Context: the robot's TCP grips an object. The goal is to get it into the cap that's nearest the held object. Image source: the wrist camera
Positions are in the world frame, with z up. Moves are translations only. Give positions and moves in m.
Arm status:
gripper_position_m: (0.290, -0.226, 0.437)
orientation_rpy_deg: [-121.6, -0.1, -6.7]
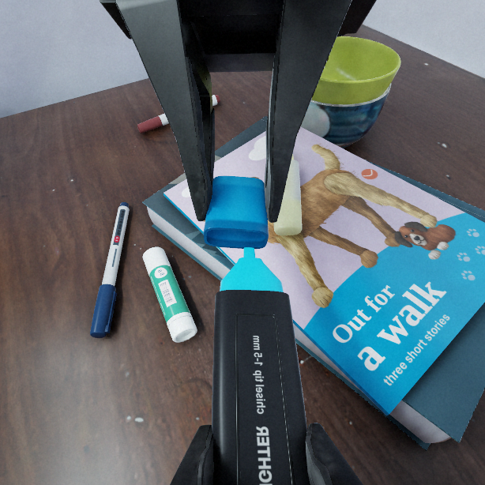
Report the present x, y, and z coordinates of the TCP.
(0.290, -0.226, 0.437)
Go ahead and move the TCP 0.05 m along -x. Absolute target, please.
(0.240, -0.226, 0.437)
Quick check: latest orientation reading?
[-121.6, -0.1, -6.7]
